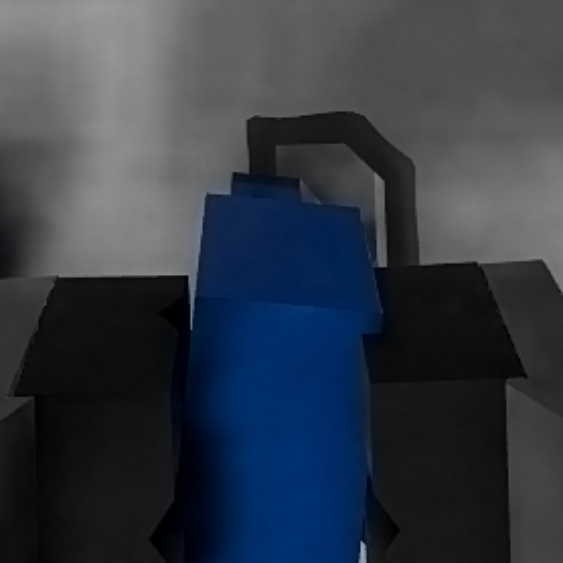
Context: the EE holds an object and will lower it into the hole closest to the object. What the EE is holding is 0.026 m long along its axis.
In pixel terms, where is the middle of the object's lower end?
(268, 269)
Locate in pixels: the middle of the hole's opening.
(333, 248)
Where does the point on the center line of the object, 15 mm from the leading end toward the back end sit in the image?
(271, 367)
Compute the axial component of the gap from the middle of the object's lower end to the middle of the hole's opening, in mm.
3.1 mm
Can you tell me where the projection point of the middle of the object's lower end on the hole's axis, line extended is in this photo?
(335, 262)
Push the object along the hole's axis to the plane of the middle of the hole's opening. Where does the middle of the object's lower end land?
(268, 254)
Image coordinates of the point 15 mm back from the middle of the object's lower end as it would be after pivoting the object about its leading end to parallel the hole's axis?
(270, 355)
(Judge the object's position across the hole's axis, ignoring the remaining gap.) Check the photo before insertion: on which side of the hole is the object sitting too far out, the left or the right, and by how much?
The left, 5.9 mm
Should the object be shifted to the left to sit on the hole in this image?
No
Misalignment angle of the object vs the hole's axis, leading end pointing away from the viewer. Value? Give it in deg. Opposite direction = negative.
-4
